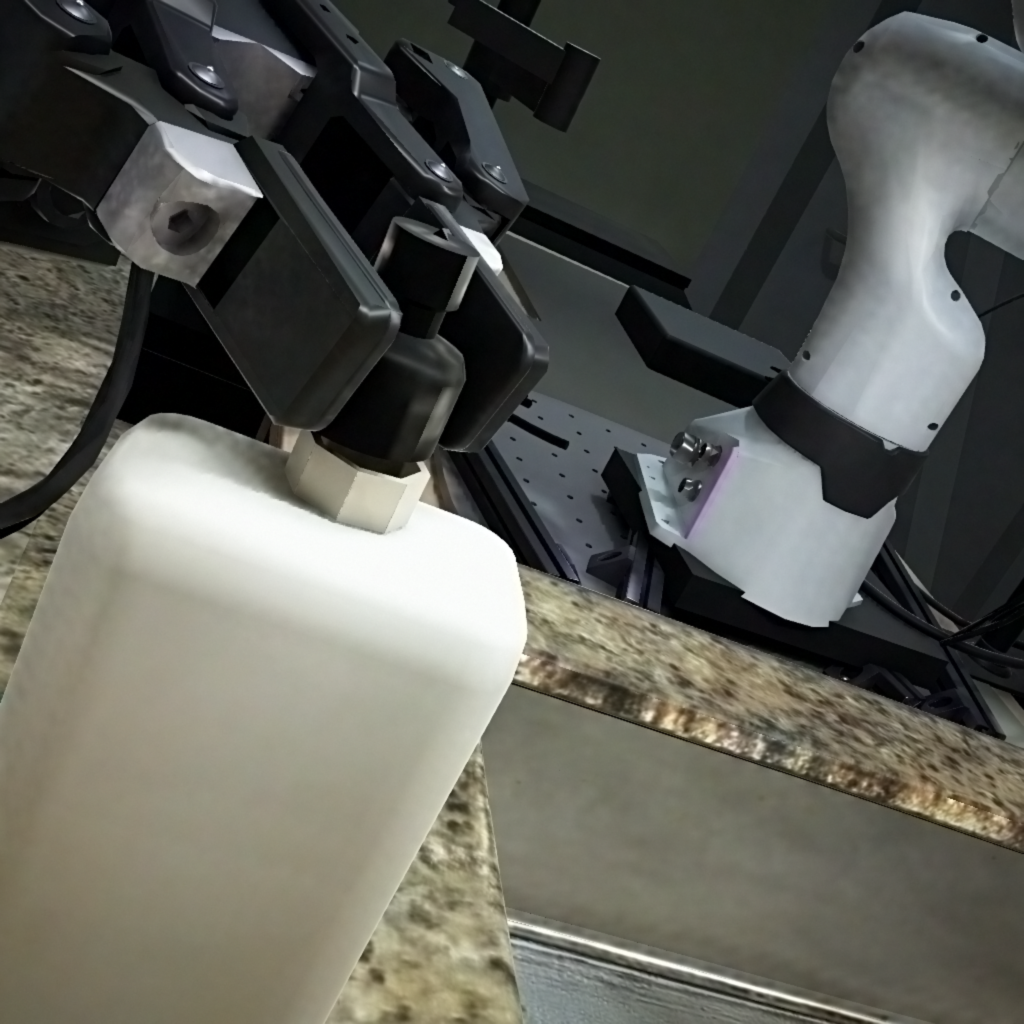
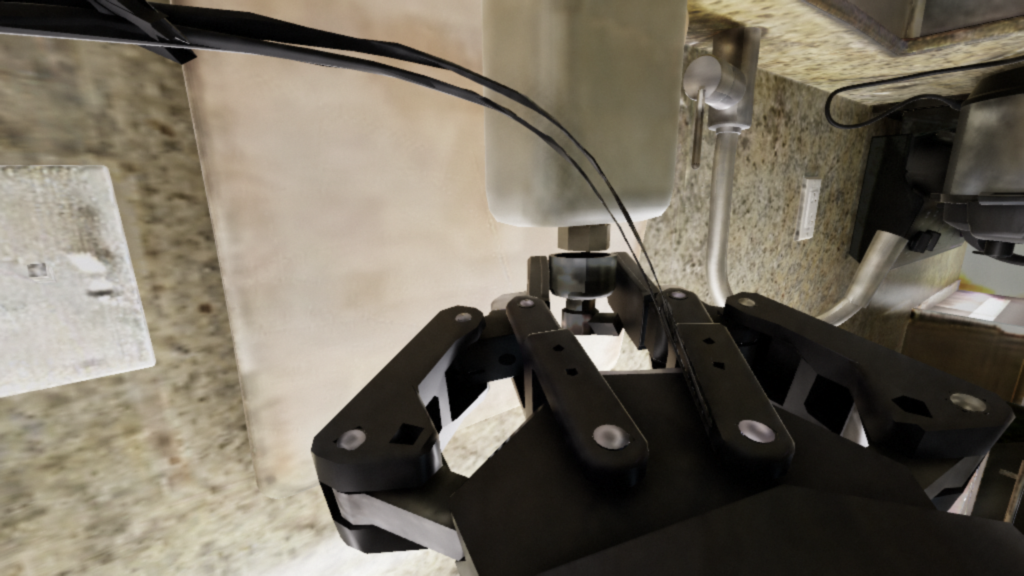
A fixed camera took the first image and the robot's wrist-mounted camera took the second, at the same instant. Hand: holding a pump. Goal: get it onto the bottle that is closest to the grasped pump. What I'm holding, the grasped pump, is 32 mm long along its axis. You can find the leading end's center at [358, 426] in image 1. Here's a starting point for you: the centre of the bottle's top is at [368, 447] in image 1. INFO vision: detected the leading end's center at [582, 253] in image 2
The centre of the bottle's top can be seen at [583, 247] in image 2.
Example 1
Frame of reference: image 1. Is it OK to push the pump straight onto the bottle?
Not yet. Move the pump 2.6 mm to the right and 1.3 mm nearer to the camera. Then guide it straight on.
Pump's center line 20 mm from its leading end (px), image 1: [410, 304]
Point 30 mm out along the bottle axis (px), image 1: [452, 263]
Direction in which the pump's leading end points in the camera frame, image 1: [-0.41, 0.85, 0.35]
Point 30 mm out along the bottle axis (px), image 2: [580, 322]
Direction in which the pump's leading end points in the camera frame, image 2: [0.00, -0.98, -0.20]
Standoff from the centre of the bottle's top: 1.8 mm
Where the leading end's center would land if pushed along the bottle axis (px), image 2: [582, 248]
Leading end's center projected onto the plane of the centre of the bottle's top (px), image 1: [353, 437]
